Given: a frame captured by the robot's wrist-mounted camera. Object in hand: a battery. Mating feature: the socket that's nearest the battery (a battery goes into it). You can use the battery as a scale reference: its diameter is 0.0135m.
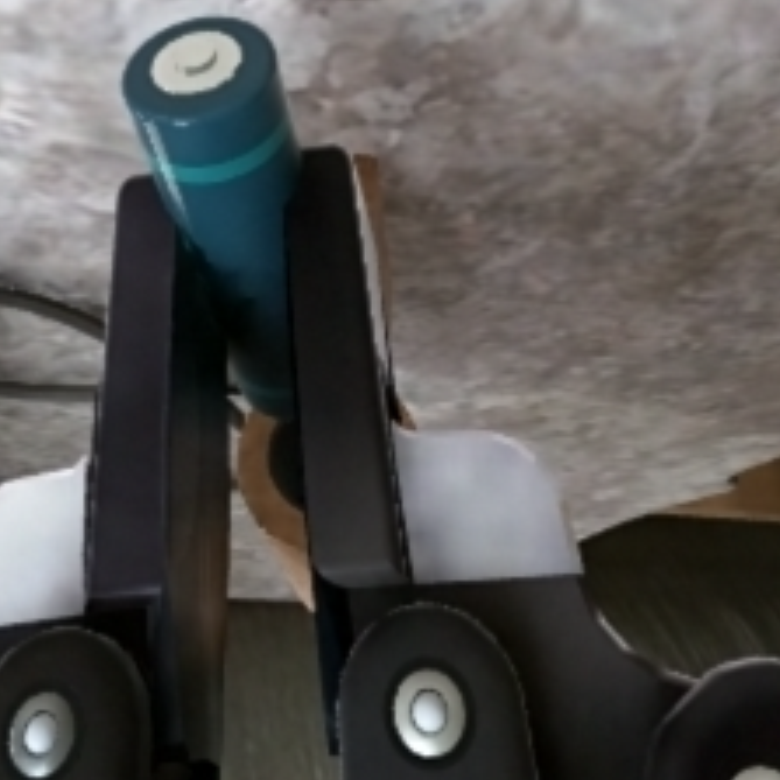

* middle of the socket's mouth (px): [326, 452]
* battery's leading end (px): [293, 369]
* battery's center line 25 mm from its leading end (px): [252, 240]
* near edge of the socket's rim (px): [344, 507]
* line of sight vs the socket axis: 19°
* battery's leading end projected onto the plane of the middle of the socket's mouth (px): [314, 430]
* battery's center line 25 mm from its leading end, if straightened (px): [259, 266]
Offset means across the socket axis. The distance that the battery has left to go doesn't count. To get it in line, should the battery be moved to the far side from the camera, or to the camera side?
To the camera side, 3.3 mm.
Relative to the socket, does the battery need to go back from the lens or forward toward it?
Forward toward the lens, 3.3 mm.
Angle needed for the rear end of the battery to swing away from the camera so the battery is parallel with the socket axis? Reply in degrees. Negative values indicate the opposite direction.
-7
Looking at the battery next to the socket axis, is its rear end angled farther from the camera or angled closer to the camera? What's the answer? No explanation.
farther
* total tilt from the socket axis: 7°
